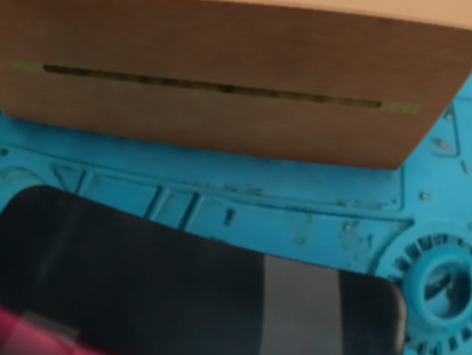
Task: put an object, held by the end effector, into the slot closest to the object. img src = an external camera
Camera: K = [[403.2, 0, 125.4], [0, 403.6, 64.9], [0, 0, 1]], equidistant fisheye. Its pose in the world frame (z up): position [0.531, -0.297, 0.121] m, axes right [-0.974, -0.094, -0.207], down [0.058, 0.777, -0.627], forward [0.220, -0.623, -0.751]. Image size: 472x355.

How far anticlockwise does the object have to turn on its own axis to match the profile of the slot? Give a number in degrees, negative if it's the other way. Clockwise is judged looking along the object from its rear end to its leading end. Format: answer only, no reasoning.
1
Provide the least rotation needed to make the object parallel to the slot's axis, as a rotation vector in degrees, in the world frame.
[-12, 2, 6]
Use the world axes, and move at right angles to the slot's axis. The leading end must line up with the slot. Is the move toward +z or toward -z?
+z
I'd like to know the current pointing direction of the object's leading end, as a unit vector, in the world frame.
[-0.28, -0.94, -0.22]
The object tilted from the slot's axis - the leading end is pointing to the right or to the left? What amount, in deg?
right, 7°
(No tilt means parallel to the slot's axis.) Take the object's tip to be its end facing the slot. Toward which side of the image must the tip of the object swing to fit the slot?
Left
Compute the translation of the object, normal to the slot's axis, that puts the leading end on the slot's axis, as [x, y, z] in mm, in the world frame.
[6.8, -1.3, 1.1]
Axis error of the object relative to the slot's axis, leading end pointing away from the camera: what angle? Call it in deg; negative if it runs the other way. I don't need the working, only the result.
12
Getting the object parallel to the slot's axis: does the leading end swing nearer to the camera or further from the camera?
nearer
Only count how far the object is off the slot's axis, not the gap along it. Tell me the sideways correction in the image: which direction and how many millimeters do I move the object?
Left, 7.0 mm
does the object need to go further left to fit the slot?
yes
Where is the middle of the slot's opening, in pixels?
x=204, y=86
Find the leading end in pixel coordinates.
x=209, y=238
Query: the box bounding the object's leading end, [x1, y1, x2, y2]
[39, 180, 393, 279]
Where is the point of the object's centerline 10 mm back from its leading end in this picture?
x=191, y=285
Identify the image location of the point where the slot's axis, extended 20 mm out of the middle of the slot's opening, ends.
x=187, y=167
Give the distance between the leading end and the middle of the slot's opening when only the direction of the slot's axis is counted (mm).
33.3 mm
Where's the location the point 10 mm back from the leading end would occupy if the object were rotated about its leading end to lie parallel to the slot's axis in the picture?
x=197, y=289
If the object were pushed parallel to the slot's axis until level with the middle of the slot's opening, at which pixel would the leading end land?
x=234, y=92
